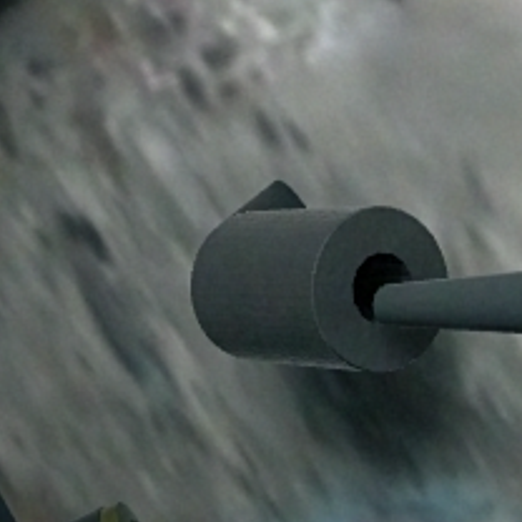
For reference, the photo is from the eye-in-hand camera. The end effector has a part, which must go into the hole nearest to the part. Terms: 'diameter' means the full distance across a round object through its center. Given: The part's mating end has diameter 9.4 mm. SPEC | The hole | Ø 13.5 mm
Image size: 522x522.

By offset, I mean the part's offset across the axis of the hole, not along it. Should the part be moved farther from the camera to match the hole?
Yes

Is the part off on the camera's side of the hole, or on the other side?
the camera's side

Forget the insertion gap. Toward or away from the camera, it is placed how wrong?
Too much toward the camera

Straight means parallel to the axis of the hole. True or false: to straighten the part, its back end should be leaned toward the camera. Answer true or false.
true

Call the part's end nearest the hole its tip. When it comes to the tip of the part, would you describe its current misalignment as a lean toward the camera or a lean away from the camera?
Toward

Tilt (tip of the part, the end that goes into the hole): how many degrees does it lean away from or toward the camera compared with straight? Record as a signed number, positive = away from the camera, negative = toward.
-4°

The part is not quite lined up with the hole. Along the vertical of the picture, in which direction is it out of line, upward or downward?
Downward

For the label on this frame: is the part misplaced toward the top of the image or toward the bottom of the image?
Bottom

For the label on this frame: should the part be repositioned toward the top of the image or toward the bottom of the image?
Top

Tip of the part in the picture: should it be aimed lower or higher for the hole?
higher

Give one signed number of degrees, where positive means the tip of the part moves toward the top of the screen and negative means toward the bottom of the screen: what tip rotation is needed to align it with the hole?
2

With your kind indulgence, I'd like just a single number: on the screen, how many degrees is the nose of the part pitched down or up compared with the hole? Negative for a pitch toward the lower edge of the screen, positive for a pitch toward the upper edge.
-2°
